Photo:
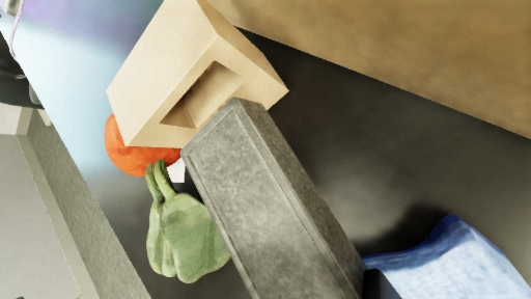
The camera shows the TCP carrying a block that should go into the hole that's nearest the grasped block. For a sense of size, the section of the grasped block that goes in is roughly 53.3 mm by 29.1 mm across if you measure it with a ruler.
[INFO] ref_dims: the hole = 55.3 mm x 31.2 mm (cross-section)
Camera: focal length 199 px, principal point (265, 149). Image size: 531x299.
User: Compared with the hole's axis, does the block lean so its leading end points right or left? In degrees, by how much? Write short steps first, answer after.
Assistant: Leading end at (220, 126)
50 mm back along its center line: (261, 198)
If it were straight, that would be at (259, 199)
The difference has a component of 2.6 px right
At about 1.84 px/mm, that's 2.6 / 1.84 = 1.4 mm
Its tail end leans asin(1.4 / 50) = 2° that way, so its leading end points left
So: 2° left
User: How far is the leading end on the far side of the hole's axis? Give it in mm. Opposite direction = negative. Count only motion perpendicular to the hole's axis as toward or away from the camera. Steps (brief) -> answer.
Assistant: Leading end at (220, 126), hole at (203, 100)
Gap along the axis ≈ 22.8 mm
Pushed straight in, it lands at (205, 98)
Its miss has a component of 1.6 px closer to the camera
Scale that way ≈ 0.98 px/mm
Offset = 1.6 / 0.98 = 1.6 mm
So: -1.6
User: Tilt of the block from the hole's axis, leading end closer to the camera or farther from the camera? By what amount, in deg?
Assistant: 4° closer
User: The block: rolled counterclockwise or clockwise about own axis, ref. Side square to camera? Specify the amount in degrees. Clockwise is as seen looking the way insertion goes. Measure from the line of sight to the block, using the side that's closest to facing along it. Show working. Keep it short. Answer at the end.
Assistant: Across its leading end, its midline runs from (196, 149) to (249, 98)
Square to the camera, that would run from (181, 147) to (257, 106)
So it's rolled about 34° counterclockwise
So: 34° counterclockwise
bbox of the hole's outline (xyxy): [158, 59, 246, 129]
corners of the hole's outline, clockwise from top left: (214, 59), (246, 79), (196, 129), (158, 123)
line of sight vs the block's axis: 66°
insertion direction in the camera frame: [-0.49, -0.83, 0.29]
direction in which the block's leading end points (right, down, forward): [-0.51, -0.83, 0.21]
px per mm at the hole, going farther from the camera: 1.0
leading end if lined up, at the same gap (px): (218, 128)
